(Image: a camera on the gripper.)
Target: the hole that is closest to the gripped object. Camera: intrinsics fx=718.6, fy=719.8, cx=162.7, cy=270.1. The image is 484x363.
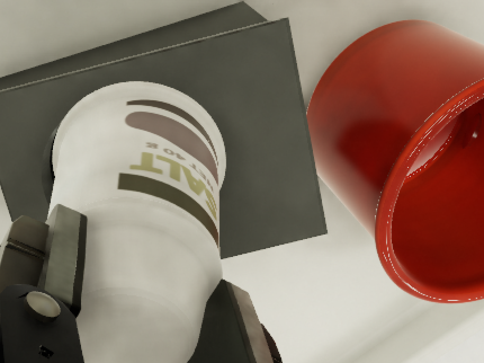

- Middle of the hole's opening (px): (117, 175)
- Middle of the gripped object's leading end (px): (139, 161)
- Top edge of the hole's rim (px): (115, 97)
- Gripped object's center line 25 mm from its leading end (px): (134, 215)
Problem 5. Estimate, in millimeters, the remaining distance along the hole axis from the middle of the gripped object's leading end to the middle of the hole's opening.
Hard to tell from nearly end-on: about 21 to 44 mm. A look from the side would help.
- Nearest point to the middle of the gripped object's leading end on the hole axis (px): (112, 197)
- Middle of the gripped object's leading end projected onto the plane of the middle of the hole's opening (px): (140, 144)
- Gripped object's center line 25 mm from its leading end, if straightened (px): (138, 178)
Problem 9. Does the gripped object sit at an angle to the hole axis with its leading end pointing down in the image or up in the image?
Up
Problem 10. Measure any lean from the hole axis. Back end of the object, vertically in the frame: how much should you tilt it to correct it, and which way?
22°, up
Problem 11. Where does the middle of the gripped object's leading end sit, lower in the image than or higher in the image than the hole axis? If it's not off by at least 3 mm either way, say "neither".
Higher
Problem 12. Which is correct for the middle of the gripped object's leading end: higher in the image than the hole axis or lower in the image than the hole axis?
Higher
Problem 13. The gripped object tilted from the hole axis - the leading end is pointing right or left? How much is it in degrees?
2 degrees right
